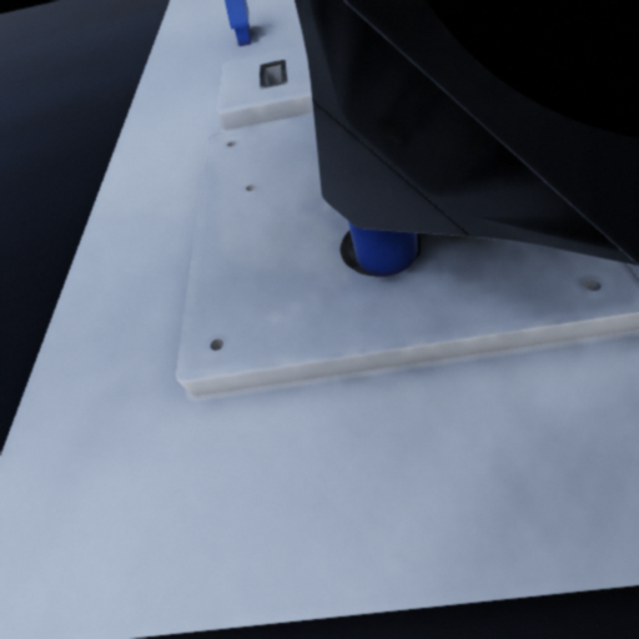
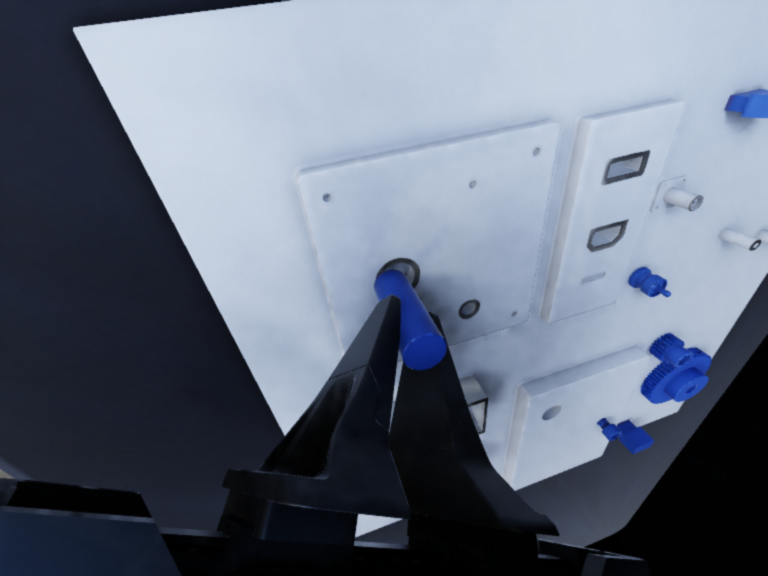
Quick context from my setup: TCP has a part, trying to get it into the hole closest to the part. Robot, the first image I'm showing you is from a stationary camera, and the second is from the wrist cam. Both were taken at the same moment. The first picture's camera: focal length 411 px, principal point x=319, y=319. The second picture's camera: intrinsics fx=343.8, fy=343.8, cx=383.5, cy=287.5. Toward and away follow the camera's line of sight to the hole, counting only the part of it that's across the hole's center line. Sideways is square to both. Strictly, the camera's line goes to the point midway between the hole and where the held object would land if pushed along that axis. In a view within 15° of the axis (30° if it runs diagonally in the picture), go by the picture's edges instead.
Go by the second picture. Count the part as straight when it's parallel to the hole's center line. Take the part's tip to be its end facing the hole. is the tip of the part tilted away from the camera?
yes
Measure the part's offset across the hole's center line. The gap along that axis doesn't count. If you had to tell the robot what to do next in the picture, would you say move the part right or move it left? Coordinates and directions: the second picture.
I'd say move it right.
